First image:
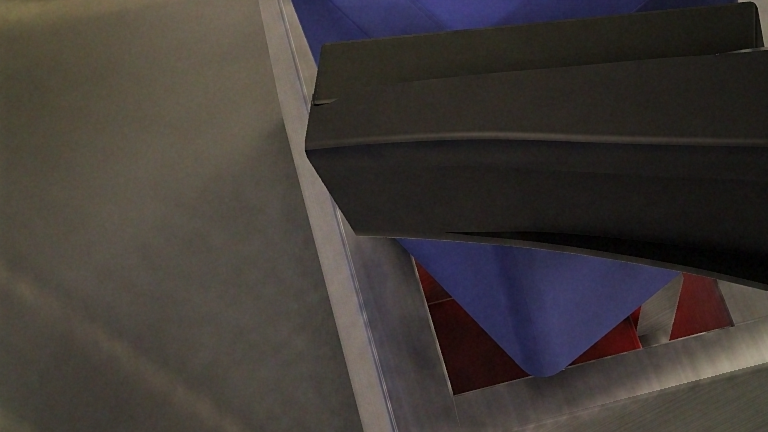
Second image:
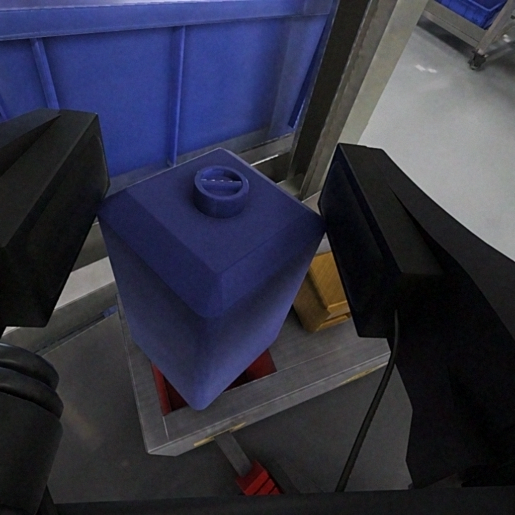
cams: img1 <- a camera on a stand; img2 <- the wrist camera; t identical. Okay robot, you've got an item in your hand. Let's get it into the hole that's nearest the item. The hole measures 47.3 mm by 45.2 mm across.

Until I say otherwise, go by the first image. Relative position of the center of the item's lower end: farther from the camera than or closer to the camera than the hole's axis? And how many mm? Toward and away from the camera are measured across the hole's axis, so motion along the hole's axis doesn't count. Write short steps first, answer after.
The first image: leading end at (551, 211), hole at (549, 231)
The second image: leading end at (205, 334), hole at (206, 339)
Let g be the gap along the axis, d the offset away from the first image's camera, and s the offset to the right in the first image
s ≈ 0.1 mm
In the first image it looks 3.3 mm out along the axis: 0.49 g + 0.87 d = 3.3
In the second image it looks -0.3 mm across the axis (right is positive): 1.0 d = -0.3
Solving: g = 7.3 mm, d = -0.3 mm
So: 0.3 mm closer
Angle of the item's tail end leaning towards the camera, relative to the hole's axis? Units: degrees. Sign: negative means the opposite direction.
-1
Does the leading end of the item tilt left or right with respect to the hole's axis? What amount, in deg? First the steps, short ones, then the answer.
Leading end at (551, 211)
50 mm back along its center line: (511, 14)
If it were straight, that would be at (564, 21)
The difference has a component of 54.0 px left
At about 7.65 px/mm, that's 54.0 / 7.65 = 7.1 mm
Its tail end leans asin(7.1 / 50) = 8° that way, so its leading end points right
So: 8° right
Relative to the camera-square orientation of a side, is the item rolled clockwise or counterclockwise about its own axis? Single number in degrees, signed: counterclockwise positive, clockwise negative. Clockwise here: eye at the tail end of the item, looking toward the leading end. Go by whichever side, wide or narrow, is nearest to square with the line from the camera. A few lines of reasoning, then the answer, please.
Across its leading end, its midline runs from (447, 293) to (651, 131)
Square to the camera, that would run from (419, 237) to (685, 184)
So it's rolled about 31° counterclockwise
So: +31
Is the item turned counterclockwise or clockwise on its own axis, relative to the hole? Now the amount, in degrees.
24° counterclockwise
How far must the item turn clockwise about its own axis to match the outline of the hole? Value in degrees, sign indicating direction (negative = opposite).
+24
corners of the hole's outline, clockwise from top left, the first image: (379, 144), (636, 83), (733, 325), (452, 395)
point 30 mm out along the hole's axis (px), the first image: (556, 131)
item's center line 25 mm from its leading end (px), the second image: (209, 302)
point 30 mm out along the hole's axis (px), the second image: (207, 313)
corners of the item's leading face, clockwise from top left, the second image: (126, 332), (211, 273), (279, 336), (198, 415)
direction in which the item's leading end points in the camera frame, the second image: [-0.16, 0.62, 0.76]
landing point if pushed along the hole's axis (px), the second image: (205, 339)
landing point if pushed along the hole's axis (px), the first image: (549, 233)
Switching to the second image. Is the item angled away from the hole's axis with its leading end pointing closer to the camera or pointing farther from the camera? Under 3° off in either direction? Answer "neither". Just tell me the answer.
closer
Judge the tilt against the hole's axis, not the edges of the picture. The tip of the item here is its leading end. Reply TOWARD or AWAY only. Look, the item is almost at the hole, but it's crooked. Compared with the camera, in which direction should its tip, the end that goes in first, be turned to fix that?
AWAY
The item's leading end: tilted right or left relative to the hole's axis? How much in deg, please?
1° left
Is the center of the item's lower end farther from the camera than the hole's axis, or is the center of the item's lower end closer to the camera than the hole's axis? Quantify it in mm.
0.1 mm closer
